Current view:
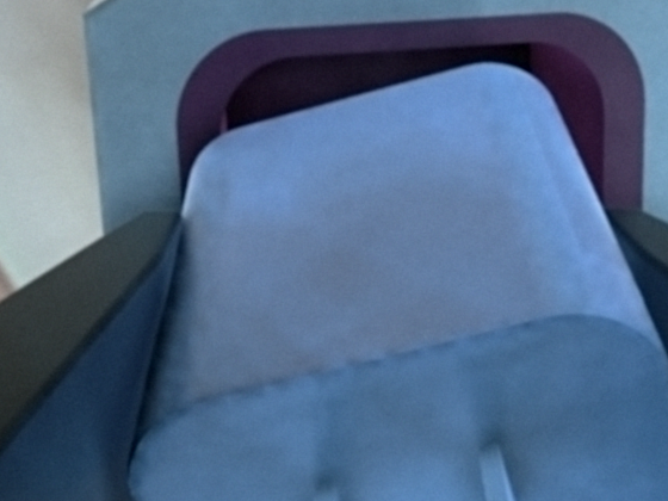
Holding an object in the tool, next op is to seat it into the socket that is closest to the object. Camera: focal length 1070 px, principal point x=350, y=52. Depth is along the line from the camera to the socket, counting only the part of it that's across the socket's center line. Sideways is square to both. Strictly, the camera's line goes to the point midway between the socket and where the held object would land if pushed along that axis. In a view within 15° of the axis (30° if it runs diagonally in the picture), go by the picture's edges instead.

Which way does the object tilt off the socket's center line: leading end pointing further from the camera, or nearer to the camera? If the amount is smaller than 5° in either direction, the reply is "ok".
nearer
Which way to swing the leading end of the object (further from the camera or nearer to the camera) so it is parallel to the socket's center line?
further
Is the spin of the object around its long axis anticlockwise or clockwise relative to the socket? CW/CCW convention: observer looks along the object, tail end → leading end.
anticlockwise
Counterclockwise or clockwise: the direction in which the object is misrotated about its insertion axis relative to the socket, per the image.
counterclockwise
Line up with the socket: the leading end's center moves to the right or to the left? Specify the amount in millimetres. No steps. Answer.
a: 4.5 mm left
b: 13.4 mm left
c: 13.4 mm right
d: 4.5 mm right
d
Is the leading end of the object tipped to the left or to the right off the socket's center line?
right
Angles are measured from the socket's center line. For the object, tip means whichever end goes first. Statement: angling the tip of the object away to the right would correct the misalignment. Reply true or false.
false
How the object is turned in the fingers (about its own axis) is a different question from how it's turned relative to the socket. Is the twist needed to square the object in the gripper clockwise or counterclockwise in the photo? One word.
clockwise
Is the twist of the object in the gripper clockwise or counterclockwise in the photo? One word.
counterclockwise
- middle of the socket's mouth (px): x=417, y=175
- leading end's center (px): x=384, y=197
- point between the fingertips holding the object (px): x=371, y=259
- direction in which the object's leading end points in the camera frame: [-0.03, -0.40, 0.91]
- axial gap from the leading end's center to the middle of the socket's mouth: 6.6 mm
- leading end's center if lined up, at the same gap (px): x=426, y=194
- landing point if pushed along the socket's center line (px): x=377, y=178
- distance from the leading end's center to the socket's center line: 4.8 mm
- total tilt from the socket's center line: 12°
